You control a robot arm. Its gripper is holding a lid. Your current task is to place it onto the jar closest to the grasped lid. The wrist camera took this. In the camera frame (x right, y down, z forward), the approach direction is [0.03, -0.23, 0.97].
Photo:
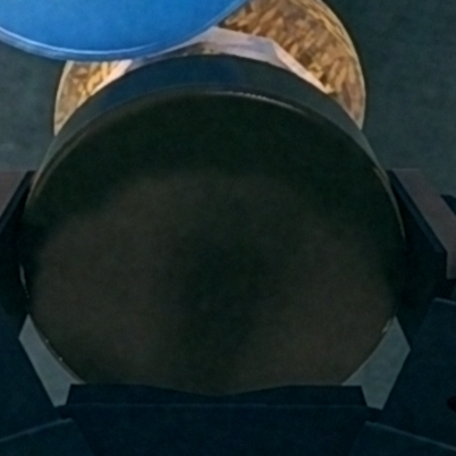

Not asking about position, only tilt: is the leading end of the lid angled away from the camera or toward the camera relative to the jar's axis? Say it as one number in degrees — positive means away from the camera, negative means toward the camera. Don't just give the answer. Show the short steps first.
If it were straight, the lid would be seen about 27° from end-on
It's seen about 30° from end-on
Its tail end leans 30 - 27 = 3° away from the camera, so its leading end points toward the camera
=> -3
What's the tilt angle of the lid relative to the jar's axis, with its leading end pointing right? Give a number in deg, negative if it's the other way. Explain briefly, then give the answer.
Leading end at (209, 216)
10 mm back along its center line: (209, 246)
If it were straight, that would be at (209, 243)
The difference has a component of 0.2 px right
At about 5.8 px/mm, that's 0.2 / 5.8 = 0.0 mm
Its tail end leans asin(0.0 / 10) = 0° that way
=> 0
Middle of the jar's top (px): (209, 178)
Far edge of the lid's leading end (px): (212, 363)
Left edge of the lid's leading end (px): (36, 219)
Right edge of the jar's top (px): (350, 176)
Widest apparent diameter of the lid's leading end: 348 px
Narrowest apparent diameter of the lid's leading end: 310 px
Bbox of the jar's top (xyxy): [71, 44, 349, 302]
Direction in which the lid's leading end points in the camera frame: [0.03, -0.28, 0.96]
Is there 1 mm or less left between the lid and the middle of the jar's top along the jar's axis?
No
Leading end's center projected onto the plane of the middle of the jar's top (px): (208, 180)
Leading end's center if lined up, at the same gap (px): (210, 214)
